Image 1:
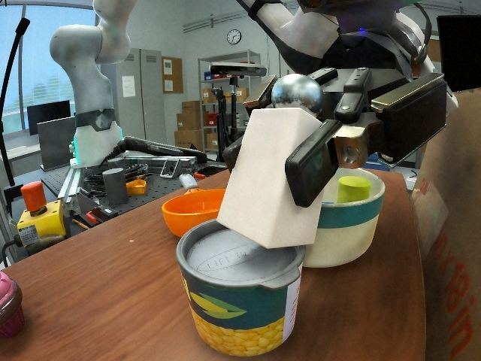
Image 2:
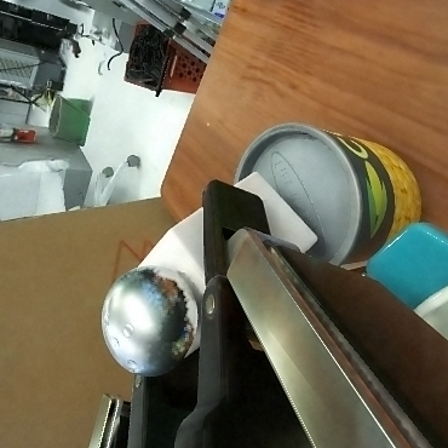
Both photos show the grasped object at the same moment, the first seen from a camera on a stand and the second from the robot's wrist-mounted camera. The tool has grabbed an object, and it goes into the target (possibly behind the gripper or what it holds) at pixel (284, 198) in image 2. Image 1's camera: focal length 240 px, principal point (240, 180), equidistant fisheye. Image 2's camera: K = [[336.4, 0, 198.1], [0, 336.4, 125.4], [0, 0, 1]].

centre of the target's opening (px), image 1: (240, 242)
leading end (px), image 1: (265, 234)
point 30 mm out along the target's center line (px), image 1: (237, 187)
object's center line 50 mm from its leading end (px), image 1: (290, 131)
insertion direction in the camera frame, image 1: [0.04, 0.95, 0.31]
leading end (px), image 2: (260, 226)
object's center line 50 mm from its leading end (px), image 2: (188, 285)
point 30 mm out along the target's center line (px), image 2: (233, 198)
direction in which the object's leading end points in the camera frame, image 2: [0.59, -0.12, 0.80]
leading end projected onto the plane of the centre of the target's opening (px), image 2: (273, 226)
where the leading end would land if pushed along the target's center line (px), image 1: (265, 248)

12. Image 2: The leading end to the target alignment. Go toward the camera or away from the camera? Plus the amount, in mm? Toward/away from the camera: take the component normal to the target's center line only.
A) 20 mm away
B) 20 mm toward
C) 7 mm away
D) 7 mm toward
D

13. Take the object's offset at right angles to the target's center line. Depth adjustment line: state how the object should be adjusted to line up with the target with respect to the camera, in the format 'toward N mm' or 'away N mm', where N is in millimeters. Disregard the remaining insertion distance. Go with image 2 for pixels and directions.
toward 7 mm

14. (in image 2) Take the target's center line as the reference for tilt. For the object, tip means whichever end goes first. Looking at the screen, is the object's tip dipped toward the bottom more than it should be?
No

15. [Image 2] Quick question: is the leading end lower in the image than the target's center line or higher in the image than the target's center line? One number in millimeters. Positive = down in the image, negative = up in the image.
+11

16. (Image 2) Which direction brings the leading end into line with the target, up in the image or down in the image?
up

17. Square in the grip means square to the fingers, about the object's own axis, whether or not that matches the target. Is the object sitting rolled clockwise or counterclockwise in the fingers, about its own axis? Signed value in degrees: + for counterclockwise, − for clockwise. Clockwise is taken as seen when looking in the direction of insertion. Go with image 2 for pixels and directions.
-3

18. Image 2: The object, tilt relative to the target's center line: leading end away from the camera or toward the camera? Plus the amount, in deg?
away, 14°

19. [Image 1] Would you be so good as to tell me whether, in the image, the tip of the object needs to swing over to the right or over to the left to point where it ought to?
It needs to swing 15° over to the right.

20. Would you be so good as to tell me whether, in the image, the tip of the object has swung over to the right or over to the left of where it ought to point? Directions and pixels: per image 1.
It has swung 15° over to the left.

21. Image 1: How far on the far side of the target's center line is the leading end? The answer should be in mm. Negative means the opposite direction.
-6

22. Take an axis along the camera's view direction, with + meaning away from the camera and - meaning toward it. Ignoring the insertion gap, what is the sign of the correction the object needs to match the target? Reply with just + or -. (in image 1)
+
